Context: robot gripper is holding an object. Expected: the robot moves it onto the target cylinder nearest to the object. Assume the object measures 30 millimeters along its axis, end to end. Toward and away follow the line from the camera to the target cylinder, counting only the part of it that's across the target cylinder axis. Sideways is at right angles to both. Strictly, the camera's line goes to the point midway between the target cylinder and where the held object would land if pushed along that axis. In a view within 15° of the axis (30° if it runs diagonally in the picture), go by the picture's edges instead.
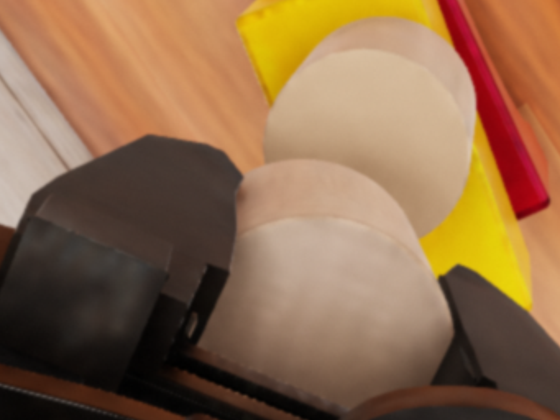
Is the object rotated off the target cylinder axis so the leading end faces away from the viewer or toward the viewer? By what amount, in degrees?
away, 7 degrees

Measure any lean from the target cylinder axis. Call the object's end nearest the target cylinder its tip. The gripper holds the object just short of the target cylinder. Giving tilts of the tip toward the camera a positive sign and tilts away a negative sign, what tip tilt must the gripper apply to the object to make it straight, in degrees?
+7°

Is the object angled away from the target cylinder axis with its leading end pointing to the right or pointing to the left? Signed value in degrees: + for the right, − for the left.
-8

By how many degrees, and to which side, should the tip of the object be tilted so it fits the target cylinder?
8° to the right

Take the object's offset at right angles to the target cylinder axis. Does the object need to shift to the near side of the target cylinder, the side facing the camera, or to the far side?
near
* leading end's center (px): (302, 275)
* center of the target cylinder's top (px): (366, 153)
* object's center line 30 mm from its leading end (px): (313, 356)
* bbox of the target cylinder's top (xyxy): [261, 48, 470, 252]
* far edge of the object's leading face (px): (259, 381)
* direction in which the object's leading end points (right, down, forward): [-0.10, -0.30, 0.95]

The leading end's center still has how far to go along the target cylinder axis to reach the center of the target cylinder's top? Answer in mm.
Can't tell exactly from nearly end-on: about 21 to 40 mm. A look from the side would settle it.
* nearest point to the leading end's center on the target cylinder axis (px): (345, 202)
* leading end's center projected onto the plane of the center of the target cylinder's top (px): (327, 218)
